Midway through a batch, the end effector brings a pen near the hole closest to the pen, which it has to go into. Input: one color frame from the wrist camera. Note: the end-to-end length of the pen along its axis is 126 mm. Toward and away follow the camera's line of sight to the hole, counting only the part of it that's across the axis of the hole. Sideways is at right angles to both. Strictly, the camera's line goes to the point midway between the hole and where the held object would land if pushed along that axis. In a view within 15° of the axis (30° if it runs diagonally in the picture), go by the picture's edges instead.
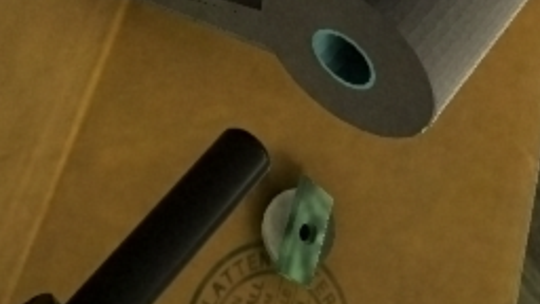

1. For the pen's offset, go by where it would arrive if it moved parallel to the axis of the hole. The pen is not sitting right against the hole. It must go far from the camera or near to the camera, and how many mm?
Near to the camera, by 3.9 mm.

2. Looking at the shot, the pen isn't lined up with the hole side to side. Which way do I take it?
Right

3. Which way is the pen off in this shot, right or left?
It's off to the left.

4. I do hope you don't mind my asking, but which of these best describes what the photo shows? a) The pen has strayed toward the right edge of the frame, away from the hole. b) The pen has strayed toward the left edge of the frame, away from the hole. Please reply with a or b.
b
